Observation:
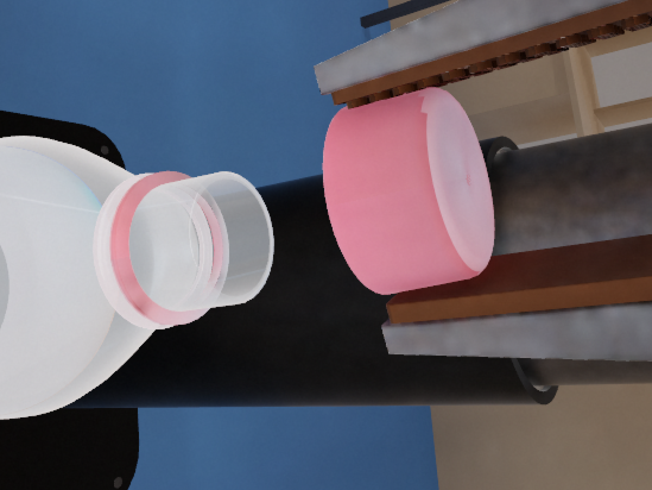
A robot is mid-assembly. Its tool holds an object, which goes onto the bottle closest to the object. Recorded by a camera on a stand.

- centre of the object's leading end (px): x=370, y=198
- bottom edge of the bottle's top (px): x=243, y=303
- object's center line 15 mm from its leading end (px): x=455, y=180
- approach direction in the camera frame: [-0.86, 0.20, 0.46]
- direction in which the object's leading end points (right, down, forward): [-0.88, 0.22, 0.42]
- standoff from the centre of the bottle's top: 33.2 mm
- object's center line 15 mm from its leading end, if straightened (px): x=454, y=182
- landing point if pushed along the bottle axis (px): x=219, y=226

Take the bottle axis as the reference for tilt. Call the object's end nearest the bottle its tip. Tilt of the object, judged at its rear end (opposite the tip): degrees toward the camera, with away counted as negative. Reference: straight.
-2°

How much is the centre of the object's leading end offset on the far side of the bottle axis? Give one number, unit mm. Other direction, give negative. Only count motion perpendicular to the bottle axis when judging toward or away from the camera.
-3.7

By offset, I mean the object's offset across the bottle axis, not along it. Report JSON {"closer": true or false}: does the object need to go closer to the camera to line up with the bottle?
{"closer": false}

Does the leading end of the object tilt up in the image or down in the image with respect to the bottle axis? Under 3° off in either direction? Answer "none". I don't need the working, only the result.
none
